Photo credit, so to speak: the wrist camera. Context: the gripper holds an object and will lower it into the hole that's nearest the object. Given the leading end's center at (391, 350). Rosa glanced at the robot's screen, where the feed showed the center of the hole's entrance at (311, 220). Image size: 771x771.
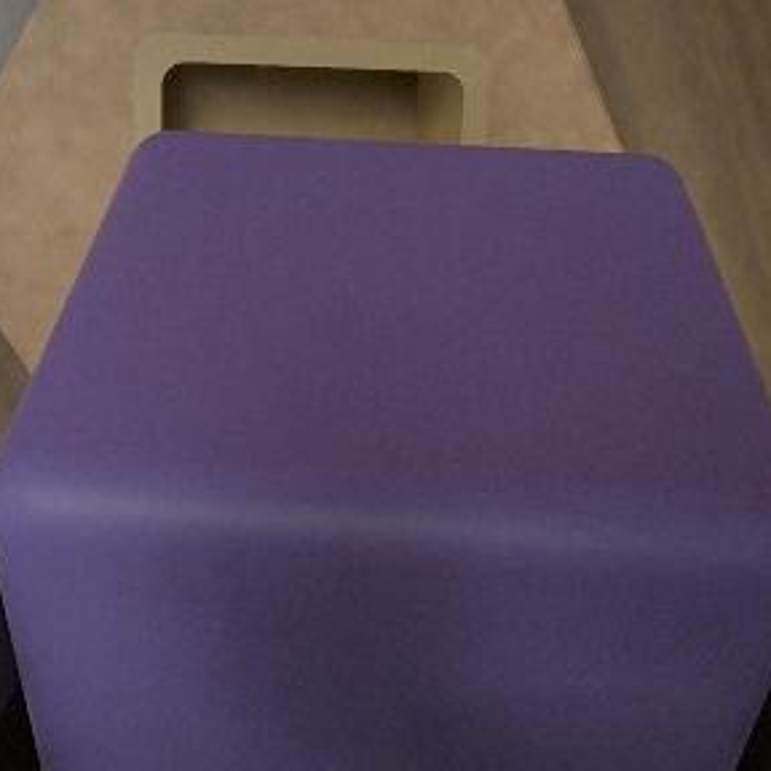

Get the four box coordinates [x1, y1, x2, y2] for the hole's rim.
[161, 60, 466, 363]
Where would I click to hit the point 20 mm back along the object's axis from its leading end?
(386, 512)
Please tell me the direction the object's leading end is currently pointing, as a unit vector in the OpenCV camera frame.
[0.06, -0.61, 0.79]
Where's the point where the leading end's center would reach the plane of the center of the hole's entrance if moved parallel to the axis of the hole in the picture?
(275, 203)
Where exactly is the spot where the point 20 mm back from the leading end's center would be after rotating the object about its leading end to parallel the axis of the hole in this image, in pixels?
(459, 437)
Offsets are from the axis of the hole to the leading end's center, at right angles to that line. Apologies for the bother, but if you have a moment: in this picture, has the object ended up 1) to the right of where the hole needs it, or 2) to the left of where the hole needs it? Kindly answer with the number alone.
2
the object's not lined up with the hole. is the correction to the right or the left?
to the right
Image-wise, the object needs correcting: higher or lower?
Lower
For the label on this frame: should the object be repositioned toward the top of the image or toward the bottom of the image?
Bottom
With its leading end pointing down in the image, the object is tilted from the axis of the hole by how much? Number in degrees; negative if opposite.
-18
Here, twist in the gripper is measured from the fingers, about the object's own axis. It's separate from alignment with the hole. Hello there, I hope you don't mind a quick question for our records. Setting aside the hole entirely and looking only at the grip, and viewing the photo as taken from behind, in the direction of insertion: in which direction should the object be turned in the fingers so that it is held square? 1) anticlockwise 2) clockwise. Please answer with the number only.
2
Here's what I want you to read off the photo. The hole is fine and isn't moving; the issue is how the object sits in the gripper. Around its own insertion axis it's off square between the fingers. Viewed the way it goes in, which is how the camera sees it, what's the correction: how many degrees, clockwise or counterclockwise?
2 degrees clockwise
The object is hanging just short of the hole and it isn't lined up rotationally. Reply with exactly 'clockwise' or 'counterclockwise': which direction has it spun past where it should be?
counterclockwise
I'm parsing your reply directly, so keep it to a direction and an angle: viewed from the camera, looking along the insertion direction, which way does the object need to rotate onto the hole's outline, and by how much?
clockwise 2°
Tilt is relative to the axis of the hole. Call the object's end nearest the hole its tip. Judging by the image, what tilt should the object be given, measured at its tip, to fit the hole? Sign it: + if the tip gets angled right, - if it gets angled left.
-14°
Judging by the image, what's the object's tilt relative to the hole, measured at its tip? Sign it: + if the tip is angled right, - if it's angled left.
14°
